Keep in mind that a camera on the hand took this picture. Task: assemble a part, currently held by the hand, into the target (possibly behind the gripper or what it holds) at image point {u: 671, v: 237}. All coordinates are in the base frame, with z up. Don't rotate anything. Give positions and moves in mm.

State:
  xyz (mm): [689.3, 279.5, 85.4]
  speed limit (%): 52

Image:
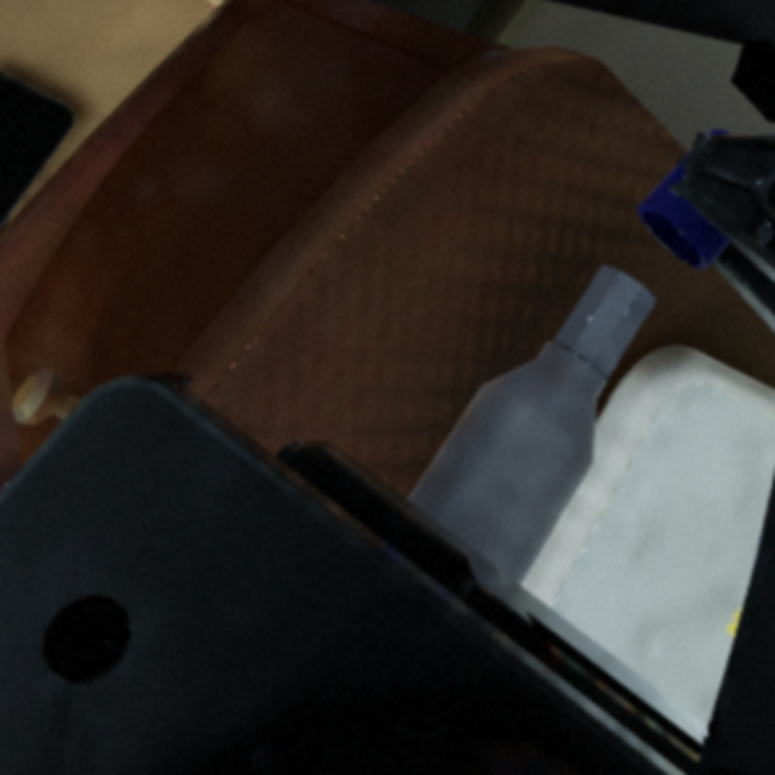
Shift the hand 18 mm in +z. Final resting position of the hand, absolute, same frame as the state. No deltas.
[689.3, 279.5, 103.4]
